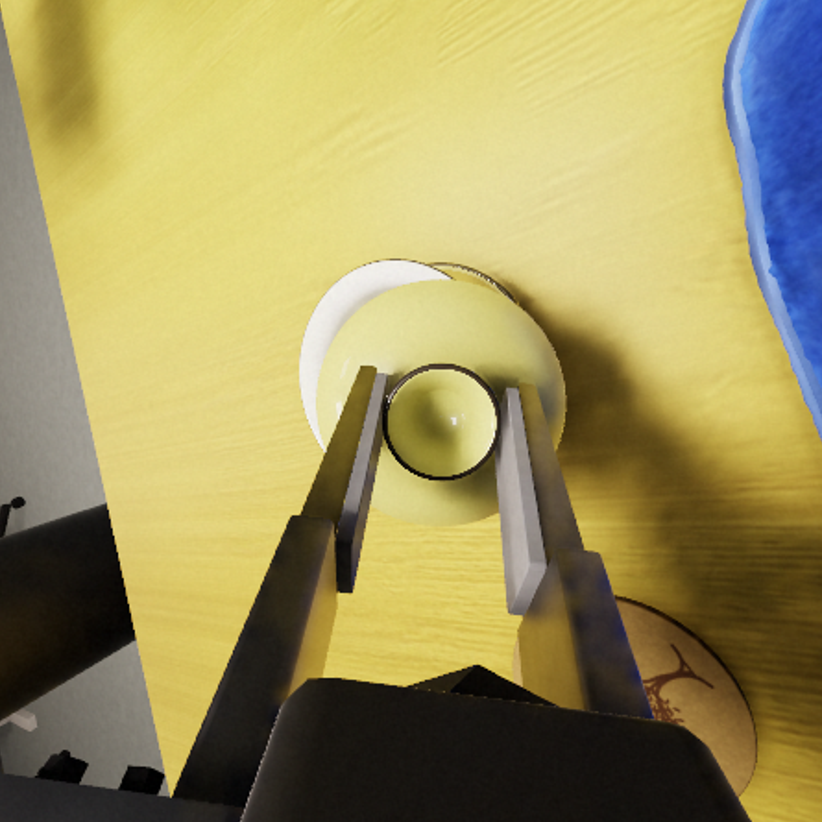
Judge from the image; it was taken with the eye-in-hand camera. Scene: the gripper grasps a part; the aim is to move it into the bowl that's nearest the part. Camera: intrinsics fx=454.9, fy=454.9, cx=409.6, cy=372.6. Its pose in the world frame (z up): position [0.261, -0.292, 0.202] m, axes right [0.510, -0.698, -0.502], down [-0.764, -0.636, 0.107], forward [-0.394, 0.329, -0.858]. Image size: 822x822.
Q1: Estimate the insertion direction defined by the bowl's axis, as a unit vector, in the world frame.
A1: [0.00, 0.00, -1.00]
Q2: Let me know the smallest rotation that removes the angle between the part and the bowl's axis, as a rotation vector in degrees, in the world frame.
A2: [-20, -19, 0]
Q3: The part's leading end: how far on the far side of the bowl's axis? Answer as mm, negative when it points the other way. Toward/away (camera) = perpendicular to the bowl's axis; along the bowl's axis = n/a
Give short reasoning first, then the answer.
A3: Leading end at (439, 404), bowl at (390, 383)
Gap along the axis ≈ 18.8 mm
Pushed straight in, it lands at (463, 395)
Its miss has a component of 67.4 px toward the camera
Scale that way ≈ 2.44 px/mm
Offset = 67.4 / 2.44 = 27.6 mm
So: -27.6
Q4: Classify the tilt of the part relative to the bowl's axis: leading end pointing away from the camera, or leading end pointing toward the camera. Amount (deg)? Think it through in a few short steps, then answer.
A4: Leading end at (439, 404)
30 mm back along its center line: (441, 421)
If it were straight, that would be at (385, 424)
The difference has a component of 47.2 px toward the camera
At about 3.47 px/mm, that's 47.2 / 3.47 = 13.6 mm
Its rear end leans asin(13.6 / 30) = 27° that way, so its leading end points away from the camera
So: Away, 27°
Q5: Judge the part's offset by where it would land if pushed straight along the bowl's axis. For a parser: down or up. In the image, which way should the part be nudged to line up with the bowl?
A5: up
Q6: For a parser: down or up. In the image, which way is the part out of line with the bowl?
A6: down
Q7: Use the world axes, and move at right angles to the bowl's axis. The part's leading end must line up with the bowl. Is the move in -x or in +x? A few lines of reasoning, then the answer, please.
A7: Move down in the image ≈ -11.3 mm, along [-0.57, -0.82, 0.00]
Move away from the camera ≈ 27.6 mm, along [-0.82, 0.57, 0.00]
x: -11.3 × -0.57 + 27.6 × -0.82 = -16.2 mm
So: -x
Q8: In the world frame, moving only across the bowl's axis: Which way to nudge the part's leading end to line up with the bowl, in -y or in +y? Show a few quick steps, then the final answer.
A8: Move down in the image ≈ -11.3 mm, along [-0.57, -0.82, 0.00]
Move away from the camera ≈ 27.6 mm, along [-0.82, 0.57, 0.00]
y: -11.3 × -0.82 + 27.6 × 0.57 = 25.0 mm
So: +y
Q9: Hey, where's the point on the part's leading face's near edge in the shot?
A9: (558, 363)
